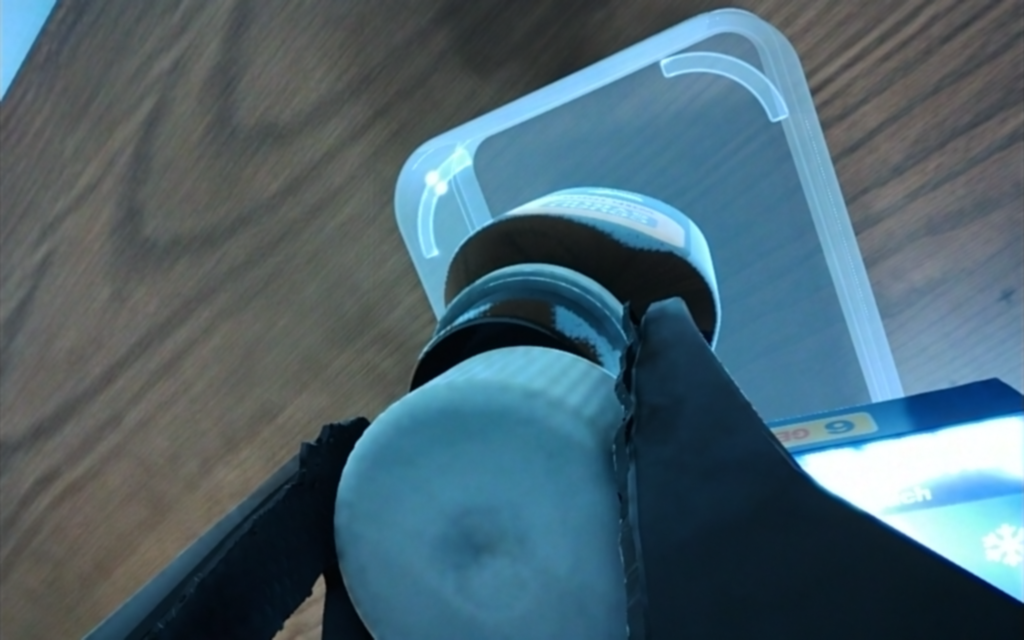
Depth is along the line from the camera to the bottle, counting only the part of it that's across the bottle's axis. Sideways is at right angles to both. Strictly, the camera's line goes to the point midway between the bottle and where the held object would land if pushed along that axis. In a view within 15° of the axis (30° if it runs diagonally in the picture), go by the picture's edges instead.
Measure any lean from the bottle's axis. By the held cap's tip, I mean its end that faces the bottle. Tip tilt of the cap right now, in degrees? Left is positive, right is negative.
-5°

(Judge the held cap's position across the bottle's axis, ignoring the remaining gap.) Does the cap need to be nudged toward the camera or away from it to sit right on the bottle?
Toward it

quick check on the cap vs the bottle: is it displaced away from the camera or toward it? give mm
away from the camera, 1 mm

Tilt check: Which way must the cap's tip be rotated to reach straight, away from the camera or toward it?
The tip must be rotated 6° toward the camera.

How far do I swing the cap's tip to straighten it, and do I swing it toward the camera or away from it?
6°, toward the camera

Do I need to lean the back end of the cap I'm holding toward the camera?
No.

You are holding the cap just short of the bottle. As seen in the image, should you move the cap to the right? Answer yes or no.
No
